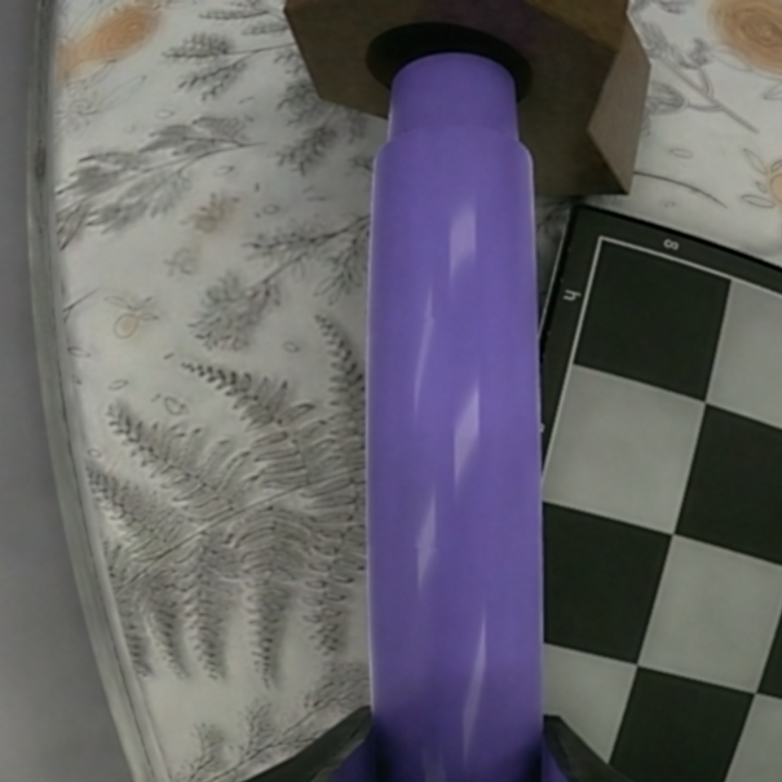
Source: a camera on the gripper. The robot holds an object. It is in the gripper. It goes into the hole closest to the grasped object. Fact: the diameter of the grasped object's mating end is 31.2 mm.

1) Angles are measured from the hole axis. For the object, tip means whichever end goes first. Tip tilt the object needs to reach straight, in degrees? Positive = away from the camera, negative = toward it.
-3°
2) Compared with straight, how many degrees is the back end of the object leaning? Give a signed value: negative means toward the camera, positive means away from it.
-3°
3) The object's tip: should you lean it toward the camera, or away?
toward
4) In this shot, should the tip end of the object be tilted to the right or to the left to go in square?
It should be tilted to the right.
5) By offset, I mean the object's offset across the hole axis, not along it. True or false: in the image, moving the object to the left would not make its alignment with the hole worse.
True
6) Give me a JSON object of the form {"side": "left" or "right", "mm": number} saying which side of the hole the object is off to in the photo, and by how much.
{"side": "right", "mm": 1.6}
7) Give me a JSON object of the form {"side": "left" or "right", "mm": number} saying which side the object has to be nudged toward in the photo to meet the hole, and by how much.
{"side": "left", "mm": 1.6}
